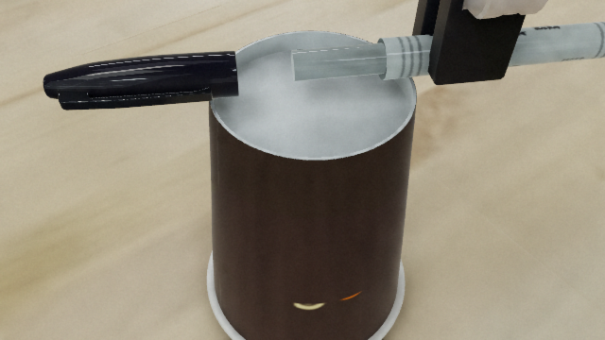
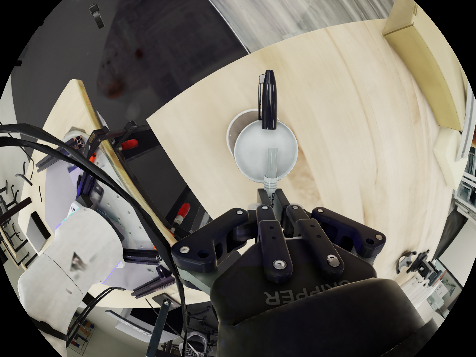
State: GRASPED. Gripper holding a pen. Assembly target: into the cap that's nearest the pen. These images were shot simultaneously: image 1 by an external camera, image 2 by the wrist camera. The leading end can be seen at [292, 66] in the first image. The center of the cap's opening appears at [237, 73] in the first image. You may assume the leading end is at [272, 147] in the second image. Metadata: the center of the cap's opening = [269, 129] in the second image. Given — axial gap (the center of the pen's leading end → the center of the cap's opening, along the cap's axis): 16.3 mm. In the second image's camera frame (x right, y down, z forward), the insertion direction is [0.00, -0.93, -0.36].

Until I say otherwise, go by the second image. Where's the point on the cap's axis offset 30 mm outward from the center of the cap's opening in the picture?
[267, 163]
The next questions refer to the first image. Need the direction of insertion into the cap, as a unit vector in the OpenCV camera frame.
[-0.99, 0.09, -0.11]
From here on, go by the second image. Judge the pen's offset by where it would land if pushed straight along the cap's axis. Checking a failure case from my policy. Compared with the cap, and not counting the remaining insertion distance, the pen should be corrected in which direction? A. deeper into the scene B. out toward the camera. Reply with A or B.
B
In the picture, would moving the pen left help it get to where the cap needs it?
Yes
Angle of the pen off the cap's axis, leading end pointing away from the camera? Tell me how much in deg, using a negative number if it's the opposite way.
+2.0
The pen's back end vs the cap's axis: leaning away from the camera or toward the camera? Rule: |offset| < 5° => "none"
none
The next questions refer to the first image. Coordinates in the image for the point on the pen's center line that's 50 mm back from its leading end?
[457, 51]
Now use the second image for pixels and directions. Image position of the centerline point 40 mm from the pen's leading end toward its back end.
[270, 189]
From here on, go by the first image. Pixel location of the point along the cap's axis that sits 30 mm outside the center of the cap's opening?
[342, 67]
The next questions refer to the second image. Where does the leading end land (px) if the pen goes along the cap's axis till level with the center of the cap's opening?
[273, 129]
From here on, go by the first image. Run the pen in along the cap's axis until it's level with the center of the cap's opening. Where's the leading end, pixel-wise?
[236, 69]
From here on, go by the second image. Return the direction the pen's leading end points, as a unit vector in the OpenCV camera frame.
[0.01, -0.94, -0.33]
